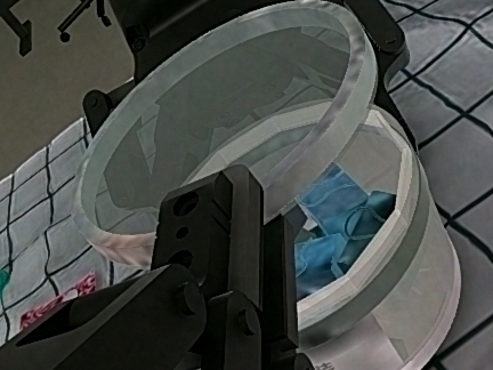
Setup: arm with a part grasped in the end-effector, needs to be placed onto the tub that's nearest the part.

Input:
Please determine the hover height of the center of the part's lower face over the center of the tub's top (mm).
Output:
33.9 mm
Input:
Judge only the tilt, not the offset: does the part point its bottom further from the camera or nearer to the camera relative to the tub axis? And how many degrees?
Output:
Nearer, 0.9°
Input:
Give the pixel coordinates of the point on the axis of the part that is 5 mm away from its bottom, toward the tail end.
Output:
(212, 119)
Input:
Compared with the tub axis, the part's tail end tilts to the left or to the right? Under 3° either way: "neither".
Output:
neither
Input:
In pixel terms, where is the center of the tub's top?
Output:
(274, 201)
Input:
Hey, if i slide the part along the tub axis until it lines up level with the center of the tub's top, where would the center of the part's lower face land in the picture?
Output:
(275, 203)
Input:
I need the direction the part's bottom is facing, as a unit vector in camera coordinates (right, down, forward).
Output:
[0.54, 0.65, 0.53]
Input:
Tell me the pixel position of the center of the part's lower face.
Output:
(221, 131)
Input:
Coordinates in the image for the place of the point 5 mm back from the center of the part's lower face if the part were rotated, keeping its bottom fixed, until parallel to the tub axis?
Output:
(212, 119)
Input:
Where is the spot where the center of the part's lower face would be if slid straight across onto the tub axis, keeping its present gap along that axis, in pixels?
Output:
(219, 129)
